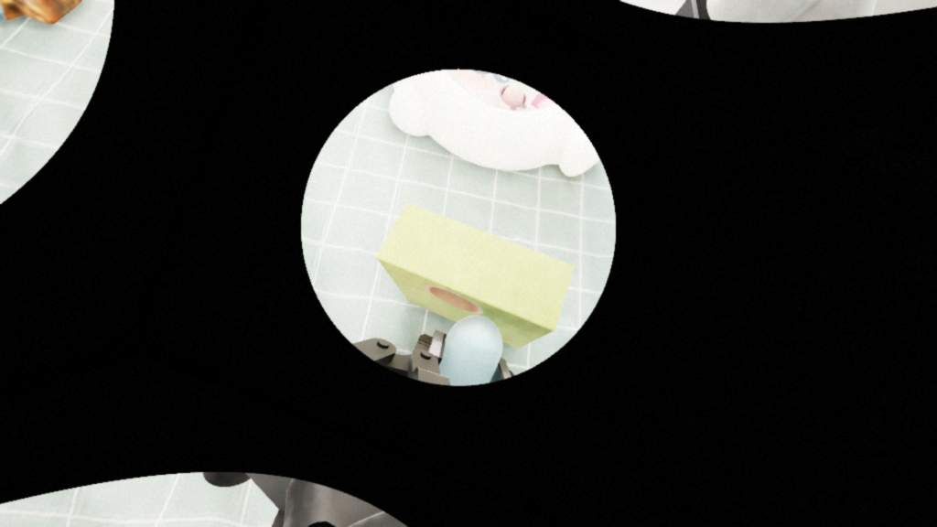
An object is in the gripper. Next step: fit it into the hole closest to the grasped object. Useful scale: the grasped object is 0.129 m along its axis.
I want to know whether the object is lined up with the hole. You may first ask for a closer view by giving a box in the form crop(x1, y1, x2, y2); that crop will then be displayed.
crop(400, 240, 600, 440)
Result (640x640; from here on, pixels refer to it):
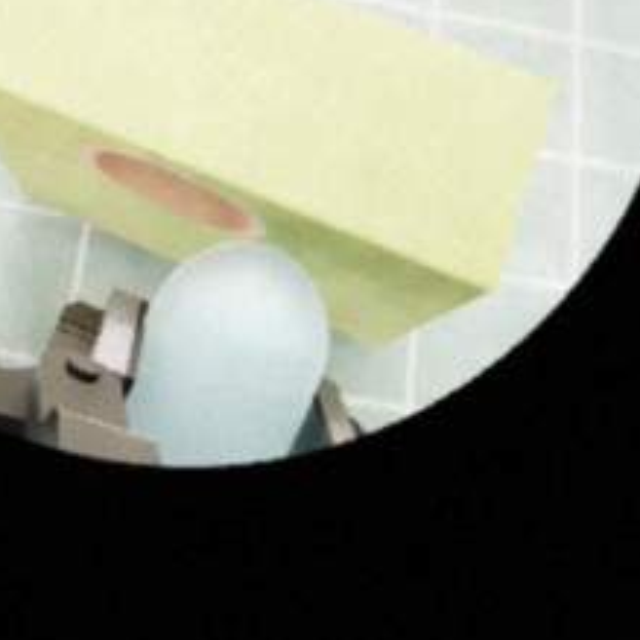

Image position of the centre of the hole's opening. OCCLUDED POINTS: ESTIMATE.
[172, 192]

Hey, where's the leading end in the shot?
[276, 249]

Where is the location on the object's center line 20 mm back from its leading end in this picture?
[228, 355]

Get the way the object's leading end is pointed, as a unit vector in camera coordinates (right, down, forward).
[0.40, -0.91, -0.06]

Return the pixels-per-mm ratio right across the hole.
5.4

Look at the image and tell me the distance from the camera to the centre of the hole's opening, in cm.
17.1 cm

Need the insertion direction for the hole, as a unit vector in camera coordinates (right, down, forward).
[0.39, -0.86, 0.34]

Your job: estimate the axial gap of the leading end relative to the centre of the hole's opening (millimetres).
4.1

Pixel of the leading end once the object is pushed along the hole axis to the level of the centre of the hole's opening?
[285, 227]

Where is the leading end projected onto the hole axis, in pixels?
[162, 213]

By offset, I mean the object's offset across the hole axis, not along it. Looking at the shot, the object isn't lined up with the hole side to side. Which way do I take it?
Left

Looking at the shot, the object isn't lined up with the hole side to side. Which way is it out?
Right

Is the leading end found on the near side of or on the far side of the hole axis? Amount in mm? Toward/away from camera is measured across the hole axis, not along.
Can't tell exactly from this view: somewhere between 17.0 mm to the near side and 6.0 mm to the near side. I'd look again from closer, or from another side.

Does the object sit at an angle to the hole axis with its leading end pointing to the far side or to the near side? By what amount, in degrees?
23° to the near side

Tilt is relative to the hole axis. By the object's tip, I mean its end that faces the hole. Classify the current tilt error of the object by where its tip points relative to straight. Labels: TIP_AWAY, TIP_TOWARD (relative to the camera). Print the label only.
TIP_TOWARD
